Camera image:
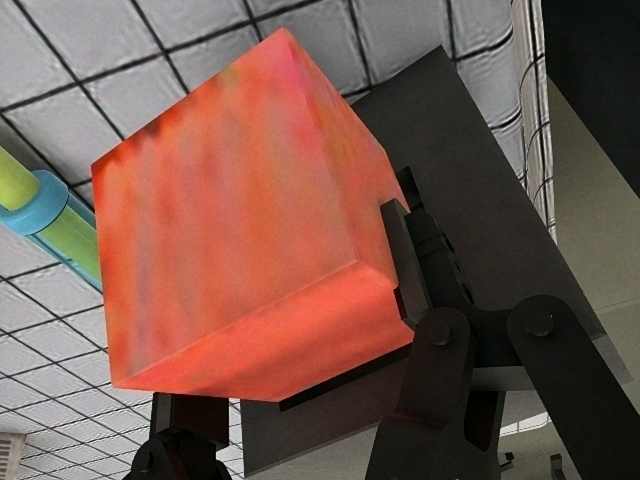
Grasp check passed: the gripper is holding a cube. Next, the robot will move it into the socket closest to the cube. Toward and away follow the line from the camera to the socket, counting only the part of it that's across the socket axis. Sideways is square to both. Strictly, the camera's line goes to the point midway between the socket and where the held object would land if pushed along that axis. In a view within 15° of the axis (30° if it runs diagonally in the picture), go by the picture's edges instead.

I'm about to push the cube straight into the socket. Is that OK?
Not yet. Swing the cube's tail end 4 degrees up in the image and 11 degrees away from the camera, pivoting on its leading end. Then push it straight in.
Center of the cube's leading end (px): (329, 274)
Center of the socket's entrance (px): (344, 284)
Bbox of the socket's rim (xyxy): [258, 165, 471, 415]
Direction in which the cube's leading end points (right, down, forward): [0.49, 0.31, 0.81]
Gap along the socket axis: 9.5 mm
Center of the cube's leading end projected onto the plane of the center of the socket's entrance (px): (344, 285)
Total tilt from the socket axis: 12 degrees
